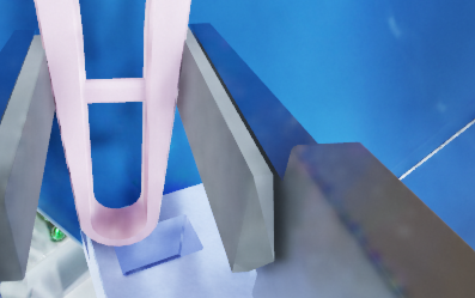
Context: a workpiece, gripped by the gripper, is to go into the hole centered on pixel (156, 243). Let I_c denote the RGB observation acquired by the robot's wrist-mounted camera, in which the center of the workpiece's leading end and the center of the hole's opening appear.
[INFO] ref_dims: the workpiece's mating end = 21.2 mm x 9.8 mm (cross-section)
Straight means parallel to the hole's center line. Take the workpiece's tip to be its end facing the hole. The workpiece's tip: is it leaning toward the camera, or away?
toward

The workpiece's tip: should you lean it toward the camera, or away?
away

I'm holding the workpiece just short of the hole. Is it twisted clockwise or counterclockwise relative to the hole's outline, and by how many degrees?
Clockwise, 16 degrees.

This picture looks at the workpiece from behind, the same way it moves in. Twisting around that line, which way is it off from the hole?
Clockwise.

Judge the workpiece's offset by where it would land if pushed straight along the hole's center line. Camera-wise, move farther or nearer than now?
Nearer

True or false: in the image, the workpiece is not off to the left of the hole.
False

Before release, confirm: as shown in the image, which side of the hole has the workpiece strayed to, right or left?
Left
